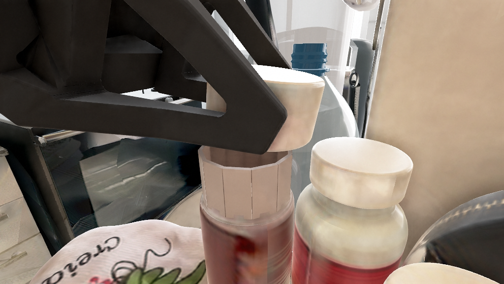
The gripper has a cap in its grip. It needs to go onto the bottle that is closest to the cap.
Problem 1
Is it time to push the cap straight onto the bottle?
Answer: Not yet. Tilt the cap's rear end 7.4° left and 2.2° away from the camera, pivoting on its bottom. Shift the cap 4.8 mm left and 6.0 mm towards the camera. Then slide it straight on.
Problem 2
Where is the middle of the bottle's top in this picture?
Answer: [245, 147]
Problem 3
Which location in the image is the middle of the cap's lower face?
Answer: [258, 129]
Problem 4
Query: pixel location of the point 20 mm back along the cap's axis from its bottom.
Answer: [265, 76]
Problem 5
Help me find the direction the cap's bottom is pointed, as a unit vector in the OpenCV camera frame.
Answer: [-0.11, 0.91, 0.41]
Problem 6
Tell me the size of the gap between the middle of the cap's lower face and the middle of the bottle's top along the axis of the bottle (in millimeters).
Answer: 4.6 mm
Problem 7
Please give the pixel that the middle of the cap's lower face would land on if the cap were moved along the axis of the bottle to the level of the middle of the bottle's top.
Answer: [258, 141]
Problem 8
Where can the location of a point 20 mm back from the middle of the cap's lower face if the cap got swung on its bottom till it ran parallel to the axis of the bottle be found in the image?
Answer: [258, 75]
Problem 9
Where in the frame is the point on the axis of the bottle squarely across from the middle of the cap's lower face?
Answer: [245, 135]
